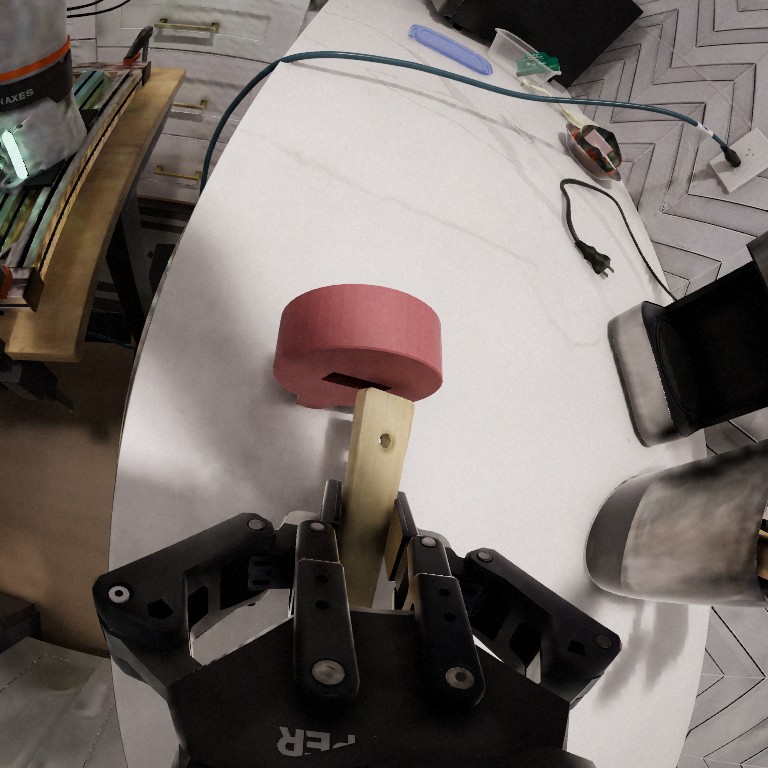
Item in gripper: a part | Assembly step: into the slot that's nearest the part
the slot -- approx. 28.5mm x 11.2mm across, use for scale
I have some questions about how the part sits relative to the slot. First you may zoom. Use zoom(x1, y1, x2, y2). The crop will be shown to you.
zoom(270, 330, 520, 580)
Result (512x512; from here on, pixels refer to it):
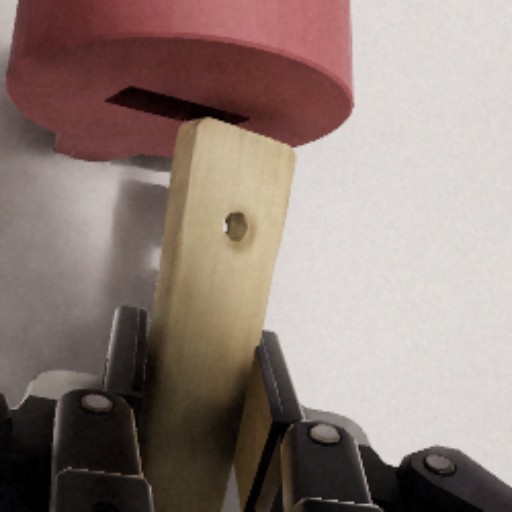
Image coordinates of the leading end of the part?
[240, 132]
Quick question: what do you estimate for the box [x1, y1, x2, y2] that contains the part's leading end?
[181, 113, 296, 148]
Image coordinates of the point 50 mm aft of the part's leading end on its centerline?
[200, 382]
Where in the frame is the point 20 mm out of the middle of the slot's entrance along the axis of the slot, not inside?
[173, 208]
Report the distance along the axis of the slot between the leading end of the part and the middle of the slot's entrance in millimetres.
3.4 mm
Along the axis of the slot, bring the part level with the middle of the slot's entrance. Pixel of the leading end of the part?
[240, 116]
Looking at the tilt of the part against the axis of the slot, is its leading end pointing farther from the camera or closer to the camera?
Closer
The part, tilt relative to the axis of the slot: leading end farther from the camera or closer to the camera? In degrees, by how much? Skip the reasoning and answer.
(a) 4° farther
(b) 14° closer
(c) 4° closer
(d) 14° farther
c
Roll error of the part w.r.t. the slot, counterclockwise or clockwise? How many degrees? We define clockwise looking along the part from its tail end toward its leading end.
0°
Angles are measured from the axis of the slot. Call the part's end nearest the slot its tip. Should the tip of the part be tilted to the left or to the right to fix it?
The tip should be tilted to the left.
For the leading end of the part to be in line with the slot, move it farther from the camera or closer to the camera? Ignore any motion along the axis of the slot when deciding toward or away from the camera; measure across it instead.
Closer
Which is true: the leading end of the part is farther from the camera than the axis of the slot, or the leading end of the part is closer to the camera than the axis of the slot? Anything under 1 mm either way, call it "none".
Farther
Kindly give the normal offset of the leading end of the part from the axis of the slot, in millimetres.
12.7 mm
